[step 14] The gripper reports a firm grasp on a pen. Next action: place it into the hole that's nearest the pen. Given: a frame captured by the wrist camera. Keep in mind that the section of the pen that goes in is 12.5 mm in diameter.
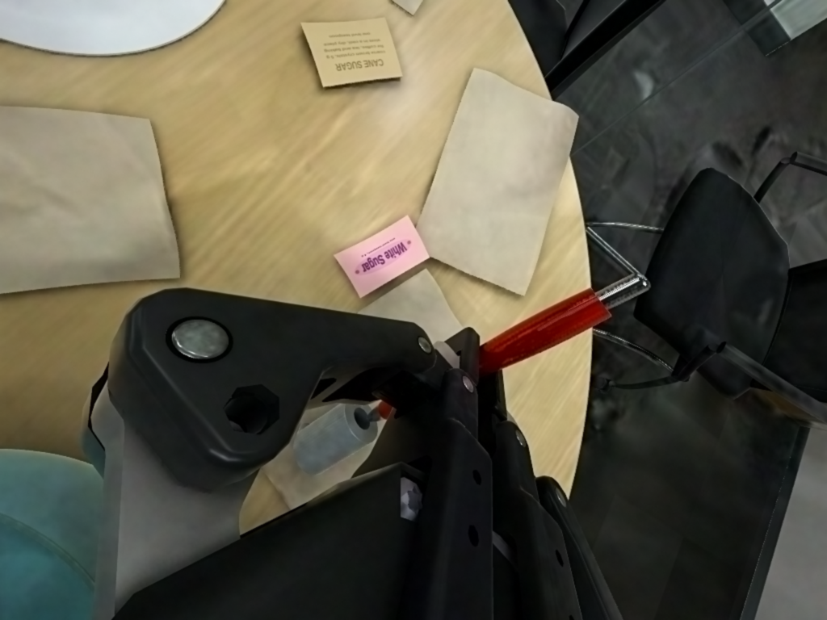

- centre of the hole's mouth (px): (362, 418)
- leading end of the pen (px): (369, 418)
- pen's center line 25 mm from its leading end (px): (397, 403)
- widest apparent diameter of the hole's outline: 24 px
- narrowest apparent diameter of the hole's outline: 13 px
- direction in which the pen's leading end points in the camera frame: [-0.68, 0.51, 0.52]
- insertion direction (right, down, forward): [-0.79, 0.57, 0.21]
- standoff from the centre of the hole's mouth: 4 mm
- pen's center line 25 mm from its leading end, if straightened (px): (403, 396)
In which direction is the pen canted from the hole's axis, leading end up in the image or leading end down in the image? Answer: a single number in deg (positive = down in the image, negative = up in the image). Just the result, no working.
-4
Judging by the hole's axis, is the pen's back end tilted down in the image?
yes
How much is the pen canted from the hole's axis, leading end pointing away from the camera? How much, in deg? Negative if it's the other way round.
19
